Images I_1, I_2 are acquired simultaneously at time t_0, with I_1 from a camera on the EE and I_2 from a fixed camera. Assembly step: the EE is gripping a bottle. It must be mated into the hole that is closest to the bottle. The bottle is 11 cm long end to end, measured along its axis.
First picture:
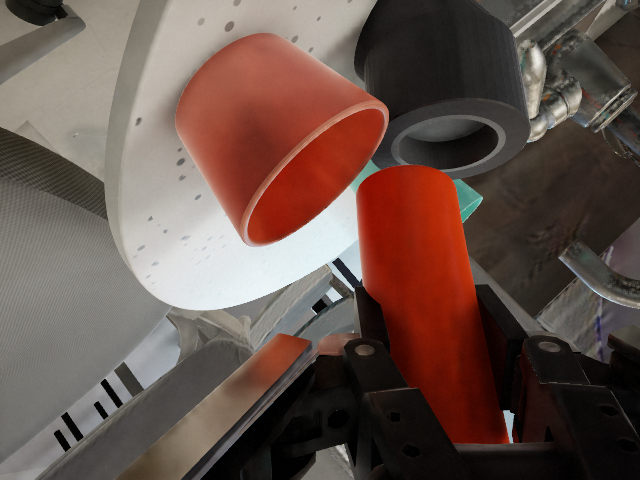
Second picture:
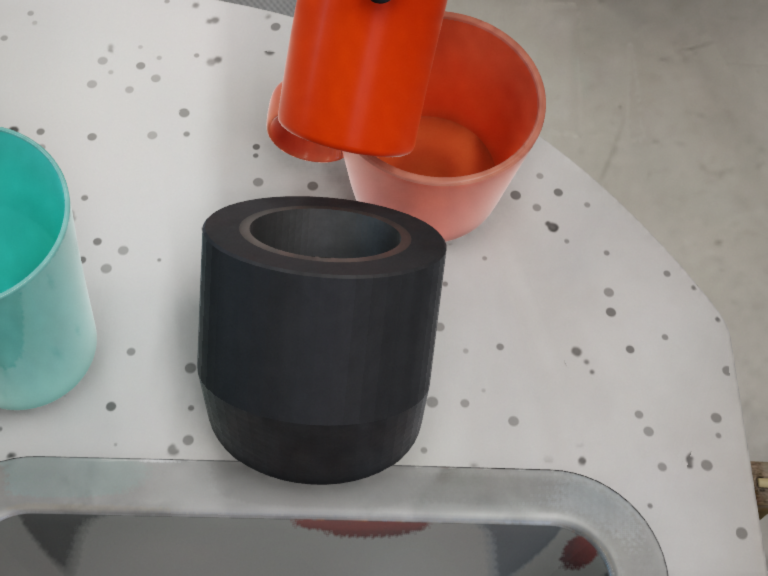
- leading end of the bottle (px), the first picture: (405, 191)
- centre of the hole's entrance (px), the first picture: (447, 146)
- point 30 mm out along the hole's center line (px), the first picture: (455, 223)
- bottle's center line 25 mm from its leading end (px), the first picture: (409, 256)
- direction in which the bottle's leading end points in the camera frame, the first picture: [0.01, -0.88, 0.47]
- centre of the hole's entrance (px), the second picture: (325, 231)
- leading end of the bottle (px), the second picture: (345, 137)
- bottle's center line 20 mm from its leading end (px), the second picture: (363, 56)
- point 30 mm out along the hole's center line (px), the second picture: (336, 105)
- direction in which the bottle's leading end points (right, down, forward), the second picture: [-0.23, 0.91, 0.33]
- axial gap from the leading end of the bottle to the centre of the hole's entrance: 1.90 cm
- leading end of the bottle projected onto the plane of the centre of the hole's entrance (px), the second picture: (338, 211)
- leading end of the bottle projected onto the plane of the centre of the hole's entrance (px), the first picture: (401, 143)

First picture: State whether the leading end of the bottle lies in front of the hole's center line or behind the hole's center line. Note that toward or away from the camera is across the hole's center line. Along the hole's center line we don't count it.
in front

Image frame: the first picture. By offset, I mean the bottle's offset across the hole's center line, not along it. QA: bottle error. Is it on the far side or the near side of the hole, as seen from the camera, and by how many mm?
Near side, 6.1 mm

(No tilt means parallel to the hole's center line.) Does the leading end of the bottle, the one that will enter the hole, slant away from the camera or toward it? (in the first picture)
away

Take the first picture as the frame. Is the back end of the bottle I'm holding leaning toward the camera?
Yes.

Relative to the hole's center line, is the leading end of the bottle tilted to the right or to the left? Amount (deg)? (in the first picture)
0.5 degrees left

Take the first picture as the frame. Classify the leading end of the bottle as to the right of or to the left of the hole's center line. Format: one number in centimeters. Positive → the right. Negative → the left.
-1.59

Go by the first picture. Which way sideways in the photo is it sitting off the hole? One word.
left

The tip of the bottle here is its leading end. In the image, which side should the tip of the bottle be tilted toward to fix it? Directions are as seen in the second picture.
Right

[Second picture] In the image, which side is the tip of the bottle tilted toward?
Left
